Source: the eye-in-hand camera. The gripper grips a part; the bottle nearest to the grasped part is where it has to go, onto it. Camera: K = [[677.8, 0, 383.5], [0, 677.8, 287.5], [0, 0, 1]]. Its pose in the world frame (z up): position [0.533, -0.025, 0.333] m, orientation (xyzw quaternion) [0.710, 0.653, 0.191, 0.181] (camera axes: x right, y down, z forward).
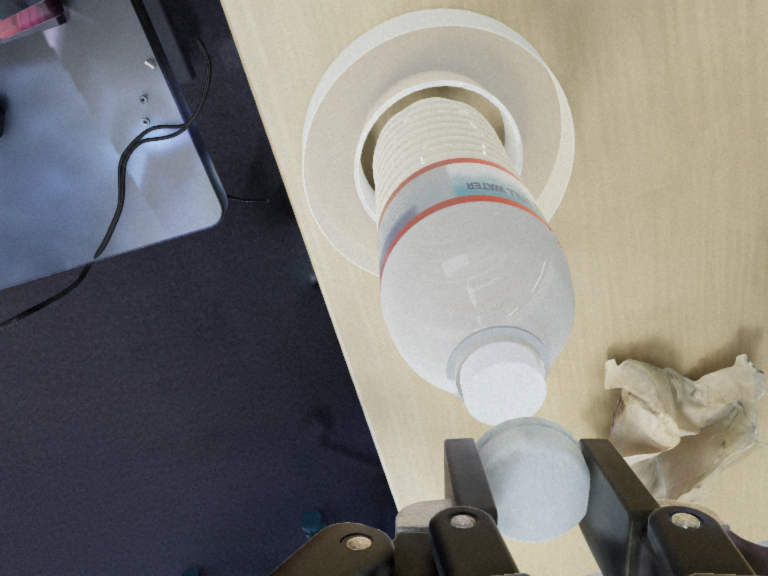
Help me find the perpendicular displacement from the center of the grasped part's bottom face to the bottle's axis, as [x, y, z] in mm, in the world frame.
[-3.8, -0.7, 0.0]
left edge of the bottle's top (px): (465, 406)
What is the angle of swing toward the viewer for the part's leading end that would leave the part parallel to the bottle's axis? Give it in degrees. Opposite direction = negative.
+12
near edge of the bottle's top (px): (496, 363)
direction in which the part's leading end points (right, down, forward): [0.02, -0.33, 0.94]
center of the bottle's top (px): (505, 395)
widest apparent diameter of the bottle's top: 83 px
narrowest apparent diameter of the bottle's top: 63 px
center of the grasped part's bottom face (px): (525, 467)
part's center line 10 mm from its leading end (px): (533, 492)
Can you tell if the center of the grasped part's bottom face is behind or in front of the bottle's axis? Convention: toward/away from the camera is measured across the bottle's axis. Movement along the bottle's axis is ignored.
behind
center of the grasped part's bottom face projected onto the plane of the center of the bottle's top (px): (507, 406)
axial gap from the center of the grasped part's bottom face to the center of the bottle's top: 22.6 mm
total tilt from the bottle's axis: 12°
